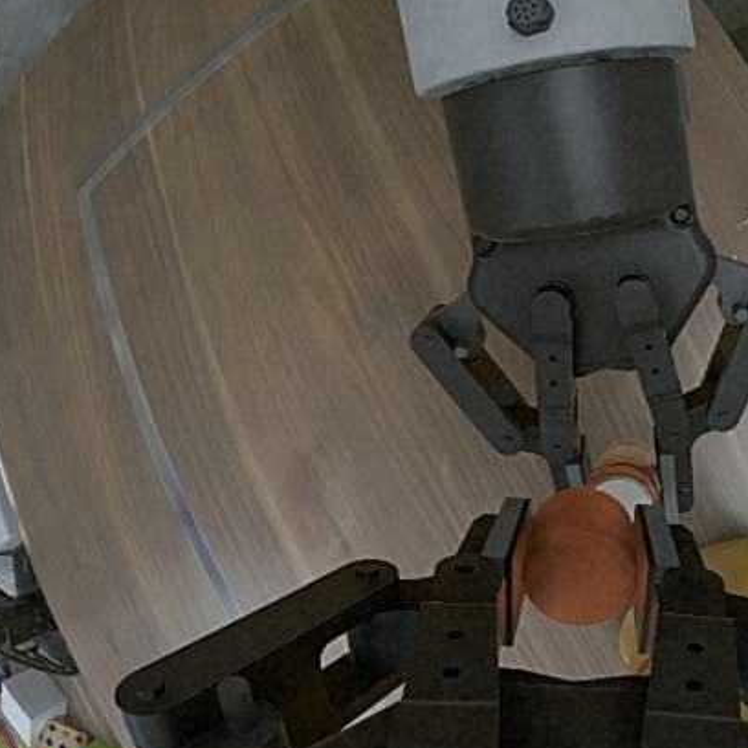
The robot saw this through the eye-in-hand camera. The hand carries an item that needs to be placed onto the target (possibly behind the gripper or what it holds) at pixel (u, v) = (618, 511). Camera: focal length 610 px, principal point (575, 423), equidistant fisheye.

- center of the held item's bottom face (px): (582, 534)
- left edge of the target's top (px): (583, 510)
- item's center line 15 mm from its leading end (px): (580, 560)
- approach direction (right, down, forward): [0.13, -0.09, 0.99]
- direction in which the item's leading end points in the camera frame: [0.03, -0.26, 0.97]
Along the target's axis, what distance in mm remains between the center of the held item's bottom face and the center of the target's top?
Can't tell exactly when looking along the axis: probably 33 to 54 mm. A look from the side would help.
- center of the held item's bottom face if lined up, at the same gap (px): (608, 543)
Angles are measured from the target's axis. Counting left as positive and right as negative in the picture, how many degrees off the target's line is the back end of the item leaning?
-5.9°
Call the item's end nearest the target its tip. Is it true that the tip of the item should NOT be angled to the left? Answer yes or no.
yes
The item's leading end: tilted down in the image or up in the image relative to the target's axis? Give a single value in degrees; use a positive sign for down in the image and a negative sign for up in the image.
-9.9
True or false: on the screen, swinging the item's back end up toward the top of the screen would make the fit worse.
False
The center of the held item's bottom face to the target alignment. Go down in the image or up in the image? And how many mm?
2.1 mm down
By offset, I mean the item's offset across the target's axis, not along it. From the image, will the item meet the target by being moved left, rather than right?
No
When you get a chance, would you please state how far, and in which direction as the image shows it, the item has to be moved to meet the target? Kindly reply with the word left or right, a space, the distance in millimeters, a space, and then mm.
right 7.2 mm
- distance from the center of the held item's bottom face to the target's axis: 7.5 mm
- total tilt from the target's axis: 11.5°
